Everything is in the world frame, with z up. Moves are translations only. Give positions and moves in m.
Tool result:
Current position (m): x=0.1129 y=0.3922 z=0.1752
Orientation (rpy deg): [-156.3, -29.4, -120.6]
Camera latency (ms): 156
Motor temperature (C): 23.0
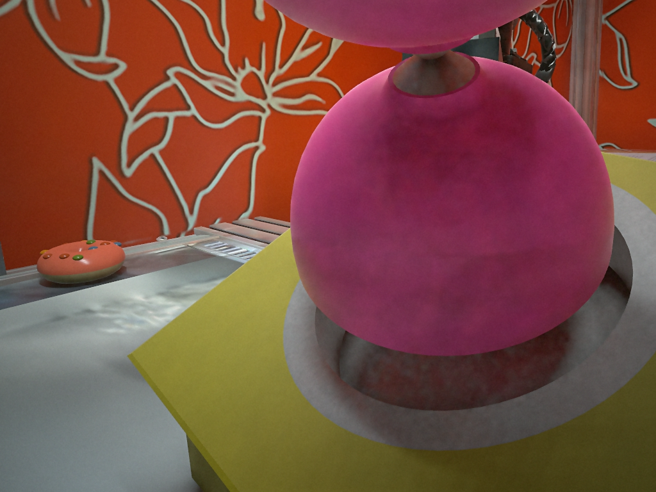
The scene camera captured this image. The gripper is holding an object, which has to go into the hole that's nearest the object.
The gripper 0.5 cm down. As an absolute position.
x=0.1129 y=0.3922 z=0.1702

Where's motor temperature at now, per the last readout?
23.0 C
